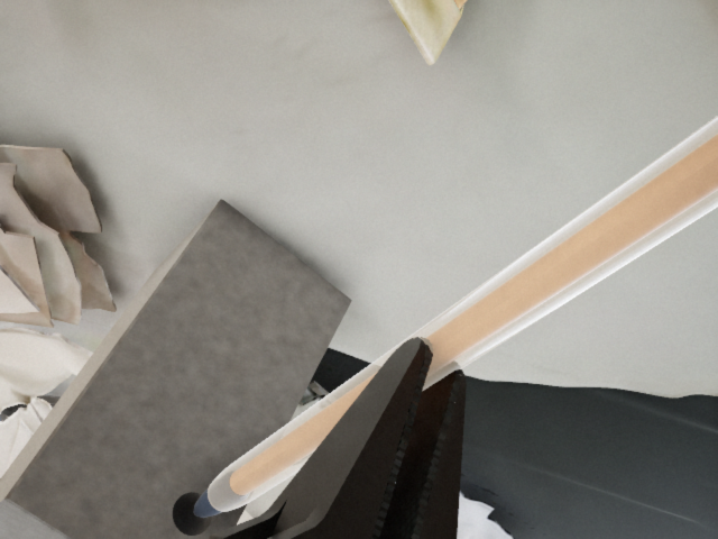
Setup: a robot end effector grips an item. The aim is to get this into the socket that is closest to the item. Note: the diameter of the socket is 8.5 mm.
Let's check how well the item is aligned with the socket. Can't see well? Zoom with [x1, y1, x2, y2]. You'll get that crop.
[160, 389, 310, 539]
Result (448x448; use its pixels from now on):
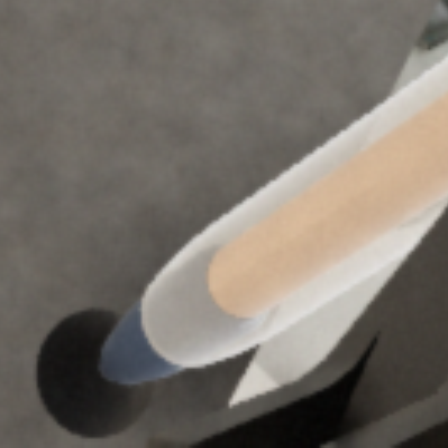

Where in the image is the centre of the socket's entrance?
(96, 372)

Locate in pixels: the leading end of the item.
(110, 368)

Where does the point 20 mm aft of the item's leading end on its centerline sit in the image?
(252, 274)

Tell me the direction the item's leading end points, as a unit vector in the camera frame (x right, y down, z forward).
[-0.57, 0.49, 0.66]

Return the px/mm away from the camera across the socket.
14.1

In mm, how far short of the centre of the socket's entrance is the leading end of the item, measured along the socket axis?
3 mm

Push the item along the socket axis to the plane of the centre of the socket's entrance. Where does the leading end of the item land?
(93, 375)

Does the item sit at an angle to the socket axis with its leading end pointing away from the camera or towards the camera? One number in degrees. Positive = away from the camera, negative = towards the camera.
-6

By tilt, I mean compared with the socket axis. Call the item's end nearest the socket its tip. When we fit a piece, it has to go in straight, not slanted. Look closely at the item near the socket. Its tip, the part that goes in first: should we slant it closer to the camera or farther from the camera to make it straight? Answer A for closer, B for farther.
B

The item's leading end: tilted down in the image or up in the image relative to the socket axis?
down

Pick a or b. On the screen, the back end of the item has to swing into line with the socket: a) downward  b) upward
a

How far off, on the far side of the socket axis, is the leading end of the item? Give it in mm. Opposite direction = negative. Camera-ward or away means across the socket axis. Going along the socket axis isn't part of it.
0

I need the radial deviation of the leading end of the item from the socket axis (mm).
0
